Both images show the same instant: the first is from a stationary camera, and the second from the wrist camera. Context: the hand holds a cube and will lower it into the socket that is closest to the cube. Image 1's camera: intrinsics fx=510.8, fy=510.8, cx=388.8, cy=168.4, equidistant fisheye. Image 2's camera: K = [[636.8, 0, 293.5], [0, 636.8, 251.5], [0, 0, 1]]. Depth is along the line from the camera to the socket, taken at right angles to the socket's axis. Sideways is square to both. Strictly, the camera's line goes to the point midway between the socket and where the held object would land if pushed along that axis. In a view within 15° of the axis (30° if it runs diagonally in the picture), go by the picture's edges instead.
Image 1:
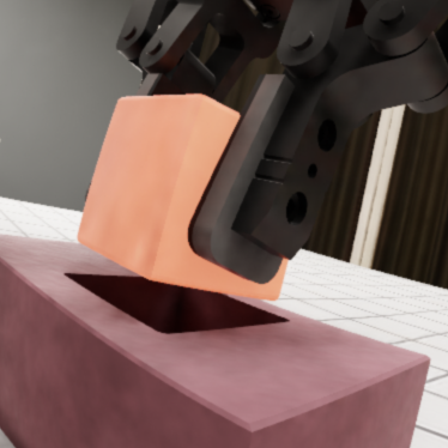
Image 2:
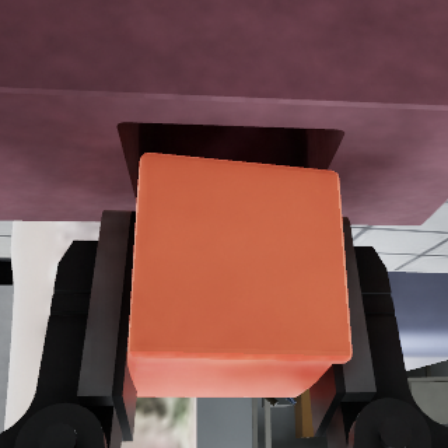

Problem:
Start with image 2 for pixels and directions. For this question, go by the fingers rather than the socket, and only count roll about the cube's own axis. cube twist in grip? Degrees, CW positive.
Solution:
+6°
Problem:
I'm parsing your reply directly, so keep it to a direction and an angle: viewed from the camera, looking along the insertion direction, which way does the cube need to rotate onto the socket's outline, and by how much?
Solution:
counterclockwise 7°
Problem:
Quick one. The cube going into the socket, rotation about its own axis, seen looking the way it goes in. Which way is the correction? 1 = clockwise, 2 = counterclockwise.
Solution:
2
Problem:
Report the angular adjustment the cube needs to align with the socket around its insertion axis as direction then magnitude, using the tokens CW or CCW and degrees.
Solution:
CCW 7
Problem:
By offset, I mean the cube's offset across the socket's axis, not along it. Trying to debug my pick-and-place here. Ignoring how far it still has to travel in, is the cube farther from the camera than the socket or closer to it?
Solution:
Farther
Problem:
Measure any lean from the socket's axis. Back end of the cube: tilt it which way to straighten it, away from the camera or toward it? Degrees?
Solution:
Away from the camera, 6°
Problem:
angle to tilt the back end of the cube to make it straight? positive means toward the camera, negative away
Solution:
-6°
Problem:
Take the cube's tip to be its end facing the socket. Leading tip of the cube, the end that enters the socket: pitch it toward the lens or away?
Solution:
Toward the lens
